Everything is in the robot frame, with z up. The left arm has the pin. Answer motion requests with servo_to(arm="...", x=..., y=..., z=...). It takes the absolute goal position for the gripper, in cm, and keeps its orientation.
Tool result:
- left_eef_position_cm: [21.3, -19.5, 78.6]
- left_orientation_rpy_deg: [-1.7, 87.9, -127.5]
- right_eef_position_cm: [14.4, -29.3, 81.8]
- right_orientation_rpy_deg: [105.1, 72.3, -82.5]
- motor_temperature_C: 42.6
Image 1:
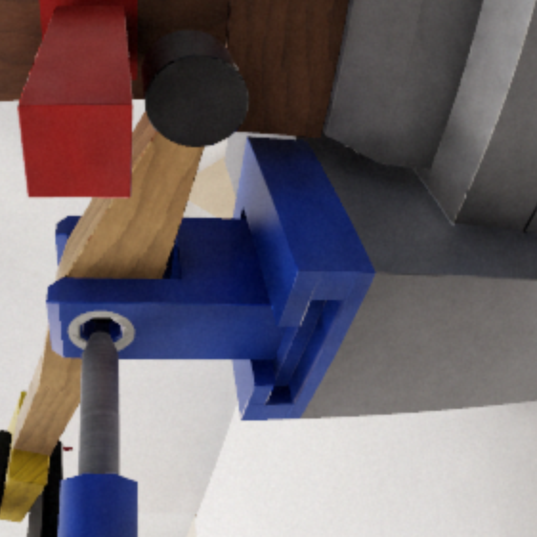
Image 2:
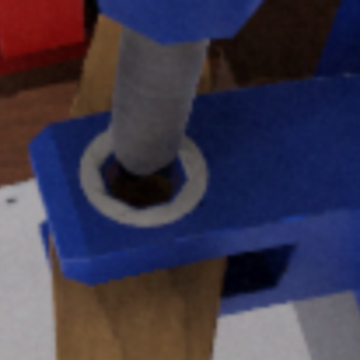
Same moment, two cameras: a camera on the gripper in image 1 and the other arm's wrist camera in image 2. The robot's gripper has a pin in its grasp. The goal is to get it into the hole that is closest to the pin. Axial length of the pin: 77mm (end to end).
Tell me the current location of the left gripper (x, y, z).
[21.3, -19.5, 78.6]
